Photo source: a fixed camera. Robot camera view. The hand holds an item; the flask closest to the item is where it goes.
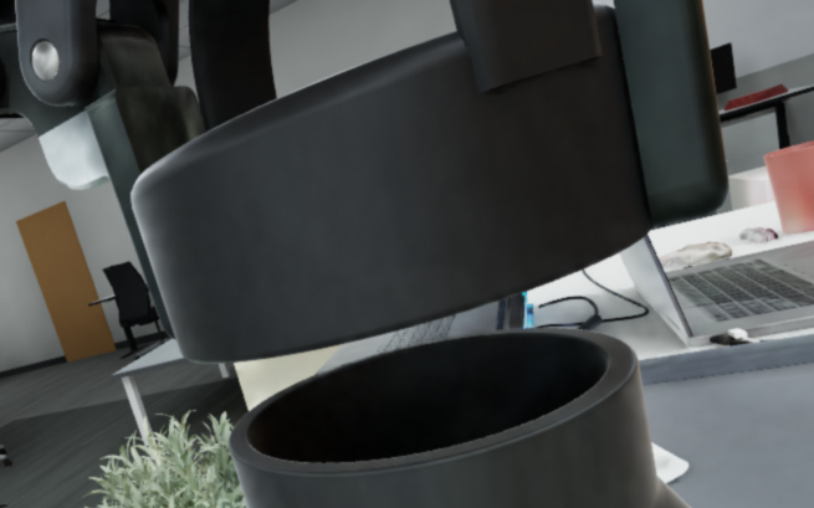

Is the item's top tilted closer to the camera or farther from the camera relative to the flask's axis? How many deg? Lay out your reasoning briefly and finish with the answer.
If it were straight, the item would be seen about 82° from end-on
It's seen about 82° from end-on
Its top leans 82 - 82 = 0°
Answer: 0°
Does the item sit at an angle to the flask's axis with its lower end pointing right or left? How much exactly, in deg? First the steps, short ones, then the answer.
Lower end at (391,289)
30 mm back along its center line: (332,62)
If it were straight, that would be at (334,61)
The difference has a component of 2.7 px left
At about 8.37 px/mm, that's 2.7 / 8.37 = 0.3 mm
Its top leans asin(0.3 / 30) = 1° that way, so its lower end points right
Answer: Right, 1°
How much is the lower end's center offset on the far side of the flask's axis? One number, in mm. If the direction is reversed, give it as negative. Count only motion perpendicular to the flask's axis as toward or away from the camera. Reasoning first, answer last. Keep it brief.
Lower end at (391,289), flask at (409,388)
Gap along the axis ≈ 13.3 mm
Pushed straight on, it lands at (413,380)
Its miss has a component of 7.0 px farther from the camera
Scale that way ≈ 2.03 px/mm
Offset = 7.0 / 2.03 = 3.4 mm
Answer: 3.4
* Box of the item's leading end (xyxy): [184, 218, 657, 365]
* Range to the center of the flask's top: 9.4 cm
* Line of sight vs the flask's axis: 73°
